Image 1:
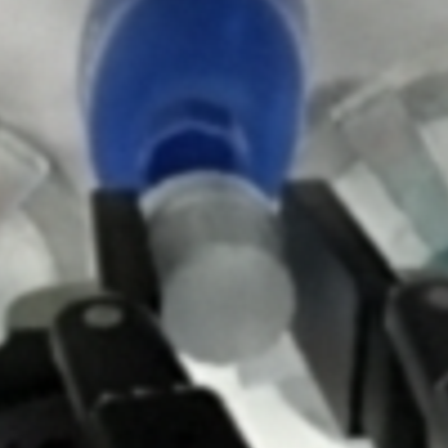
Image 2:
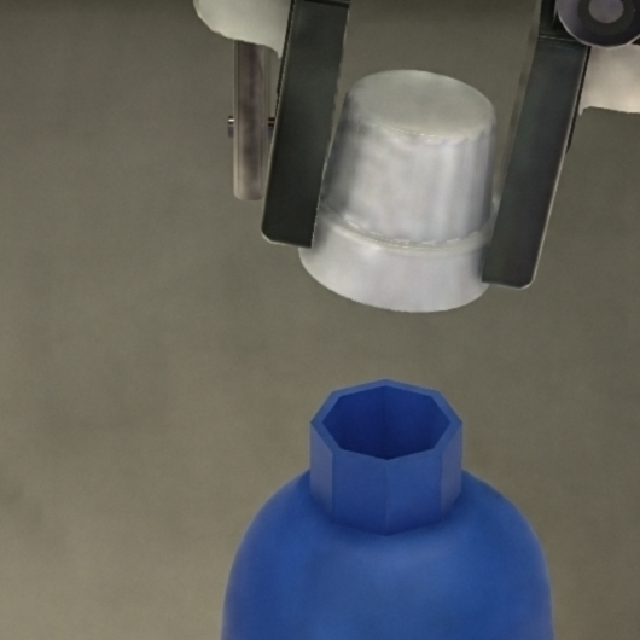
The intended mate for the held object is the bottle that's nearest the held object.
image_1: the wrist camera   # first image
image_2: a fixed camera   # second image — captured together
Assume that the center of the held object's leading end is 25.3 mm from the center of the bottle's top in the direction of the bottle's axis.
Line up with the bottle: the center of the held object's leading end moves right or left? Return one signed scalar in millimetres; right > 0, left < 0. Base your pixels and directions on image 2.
-1
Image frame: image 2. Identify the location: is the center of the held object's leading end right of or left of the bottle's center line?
right
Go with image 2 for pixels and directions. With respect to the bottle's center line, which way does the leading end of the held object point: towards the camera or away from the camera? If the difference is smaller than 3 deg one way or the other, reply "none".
towards
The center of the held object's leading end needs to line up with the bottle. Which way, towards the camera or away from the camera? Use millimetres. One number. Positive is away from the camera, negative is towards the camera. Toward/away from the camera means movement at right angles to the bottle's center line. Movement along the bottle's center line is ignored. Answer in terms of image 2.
2
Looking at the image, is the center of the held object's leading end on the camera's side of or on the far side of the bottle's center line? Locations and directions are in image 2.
camera's side
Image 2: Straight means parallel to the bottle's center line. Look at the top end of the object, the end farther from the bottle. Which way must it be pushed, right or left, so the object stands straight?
Left
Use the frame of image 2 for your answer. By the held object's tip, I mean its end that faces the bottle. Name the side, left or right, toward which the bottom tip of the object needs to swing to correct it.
right
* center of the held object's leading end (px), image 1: [200, 244]
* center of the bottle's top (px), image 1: [192, 171]
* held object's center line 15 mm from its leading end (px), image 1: [217, 282]
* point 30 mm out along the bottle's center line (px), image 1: [193, 248]
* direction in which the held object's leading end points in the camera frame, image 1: [-0.01, -0.32, 0.95]
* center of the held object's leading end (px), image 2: [394, 265]
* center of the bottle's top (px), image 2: [385, 421]
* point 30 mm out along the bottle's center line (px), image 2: [386, 226]
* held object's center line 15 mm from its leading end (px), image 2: [413, 162]
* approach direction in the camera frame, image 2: [0.00, 0.84, 0.55]
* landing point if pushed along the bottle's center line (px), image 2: [393, 429]
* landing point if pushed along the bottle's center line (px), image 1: [199, 180]
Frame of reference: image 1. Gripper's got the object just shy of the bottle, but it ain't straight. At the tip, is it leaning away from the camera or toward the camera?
Away
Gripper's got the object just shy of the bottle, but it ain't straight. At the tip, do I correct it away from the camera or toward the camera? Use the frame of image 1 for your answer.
Toward
